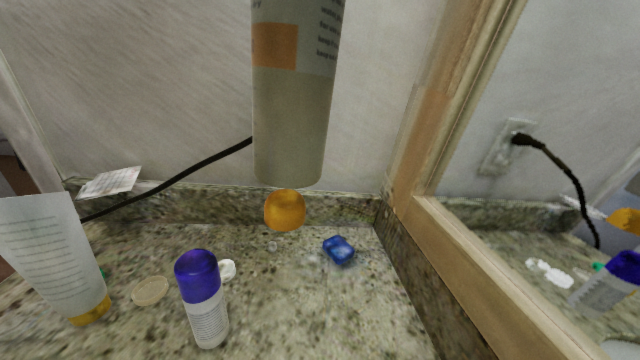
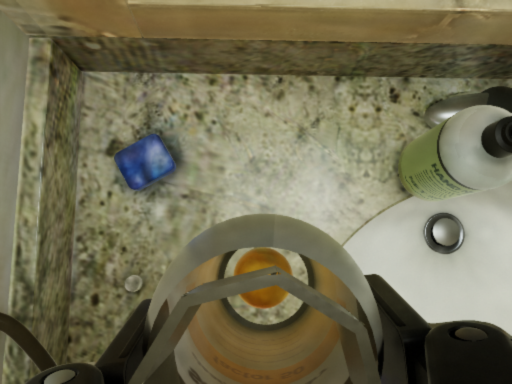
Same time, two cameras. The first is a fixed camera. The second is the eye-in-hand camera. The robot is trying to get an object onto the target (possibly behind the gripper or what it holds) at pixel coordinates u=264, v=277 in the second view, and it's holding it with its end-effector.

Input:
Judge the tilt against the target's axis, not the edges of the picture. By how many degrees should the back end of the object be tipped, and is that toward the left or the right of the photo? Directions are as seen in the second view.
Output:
3°, toward the right.

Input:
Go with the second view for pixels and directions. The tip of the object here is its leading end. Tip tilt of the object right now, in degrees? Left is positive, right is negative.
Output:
-3°

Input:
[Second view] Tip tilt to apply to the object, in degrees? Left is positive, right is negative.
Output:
+3°
